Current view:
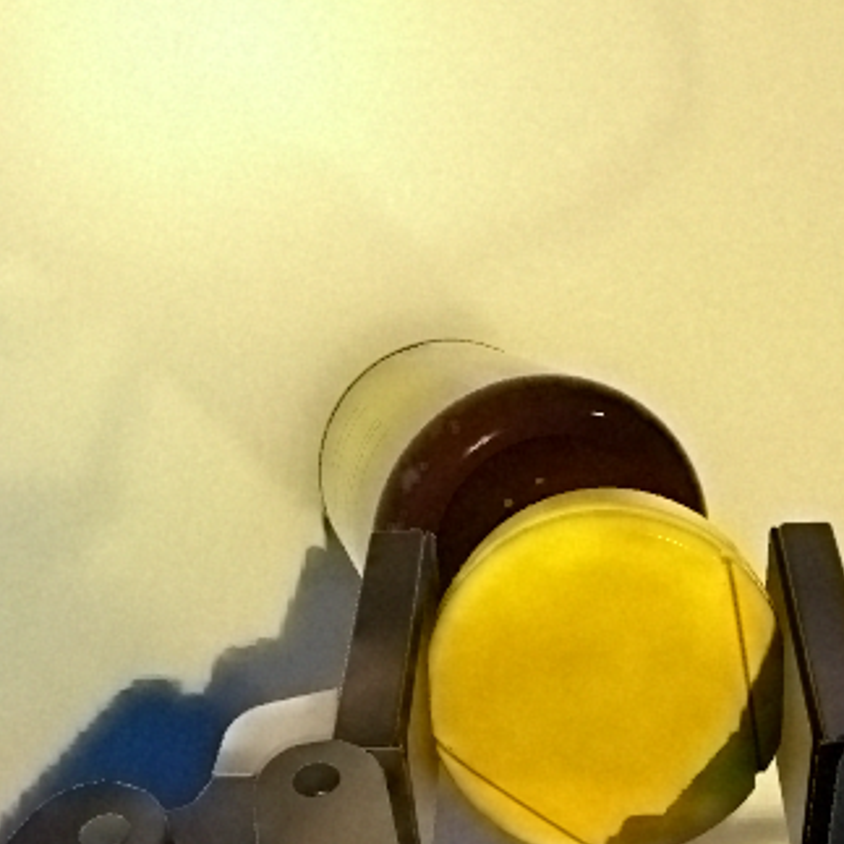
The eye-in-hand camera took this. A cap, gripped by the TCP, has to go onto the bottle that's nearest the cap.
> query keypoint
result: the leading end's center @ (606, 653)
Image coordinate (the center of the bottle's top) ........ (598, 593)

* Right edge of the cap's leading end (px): (774, 656)
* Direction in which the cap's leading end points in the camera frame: [0.06, -0.28, 0.96]
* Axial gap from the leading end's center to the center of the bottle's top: 10 mm
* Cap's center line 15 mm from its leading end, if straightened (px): (648, 693)
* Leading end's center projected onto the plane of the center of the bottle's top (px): (581, 629)

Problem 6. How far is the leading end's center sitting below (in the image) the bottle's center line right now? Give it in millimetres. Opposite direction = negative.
4

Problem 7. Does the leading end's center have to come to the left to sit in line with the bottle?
No

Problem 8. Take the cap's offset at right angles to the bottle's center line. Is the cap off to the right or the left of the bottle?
It's off to the left.

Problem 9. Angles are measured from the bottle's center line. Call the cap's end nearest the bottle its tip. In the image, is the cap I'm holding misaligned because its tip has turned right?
Yes
